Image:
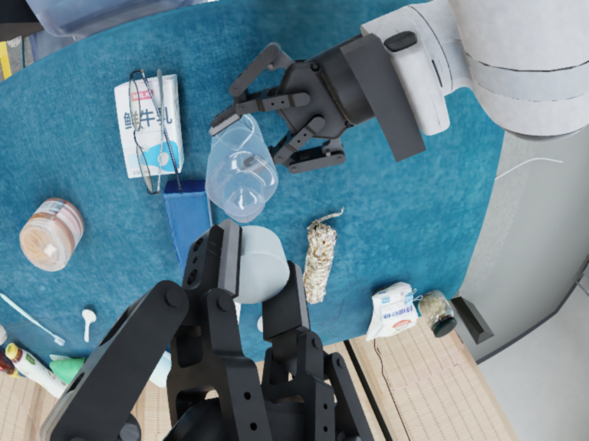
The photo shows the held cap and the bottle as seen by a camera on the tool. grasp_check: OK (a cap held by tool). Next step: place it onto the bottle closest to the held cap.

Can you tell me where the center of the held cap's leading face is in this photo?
(248, 254)
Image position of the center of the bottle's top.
(244, 205)
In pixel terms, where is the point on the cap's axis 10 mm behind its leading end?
(250, 268)
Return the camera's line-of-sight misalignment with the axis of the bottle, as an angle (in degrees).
31
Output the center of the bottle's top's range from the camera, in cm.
19.5 cm
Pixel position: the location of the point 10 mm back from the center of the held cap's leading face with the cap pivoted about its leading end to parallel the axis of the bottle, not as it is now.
(250, 267)
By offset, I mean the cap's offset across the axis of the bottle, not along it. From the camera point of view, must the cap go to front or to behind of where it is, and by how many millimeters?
To behind, 7.5 mm
